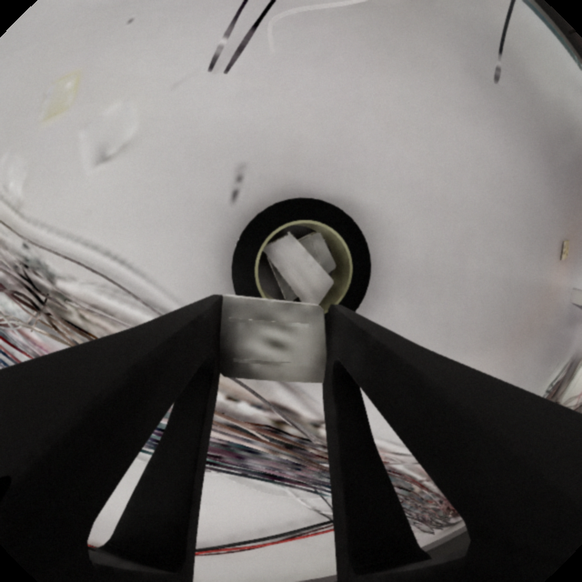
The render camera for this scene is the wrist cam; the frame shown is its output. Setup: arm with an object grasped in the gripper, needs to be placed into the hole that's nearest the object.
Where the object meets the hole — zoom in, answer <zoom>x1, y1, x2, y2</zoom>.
<zoom>110, 140, 390, 420</zoom>
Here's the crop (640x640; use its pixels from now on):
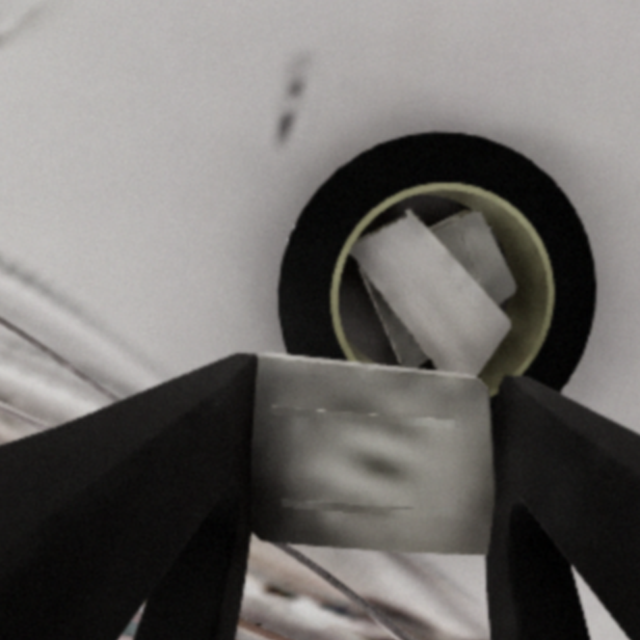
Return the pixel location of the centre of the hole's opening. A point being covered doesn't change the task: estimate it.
(447, 299)
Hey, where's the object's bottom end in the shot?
(374, 446)
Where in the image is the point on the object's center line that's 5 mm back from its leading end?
(375, 455)
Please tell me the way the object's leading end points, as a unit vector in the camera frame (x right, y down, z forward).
[-0.09, -0.02, 1.00]
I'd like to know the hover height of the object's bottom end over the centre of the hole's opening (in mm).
32.1 mm
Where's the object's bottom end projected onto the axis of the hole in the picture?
(510, 333)
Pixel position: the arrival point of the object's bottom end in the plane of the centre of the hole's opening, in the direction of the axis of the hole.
(351, 378)
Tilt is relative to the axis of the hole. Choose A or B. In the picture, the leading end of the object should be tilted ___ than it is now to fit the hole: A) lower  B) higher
B
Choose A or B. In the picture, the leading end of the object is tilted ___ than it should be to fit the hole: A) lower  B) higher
A
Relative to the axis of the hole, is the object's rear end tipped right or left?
left
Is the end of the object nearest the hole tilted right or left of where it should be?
right
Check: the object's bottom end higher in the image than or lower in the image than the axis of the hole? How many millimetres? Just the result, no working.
lower, 13.2 mm
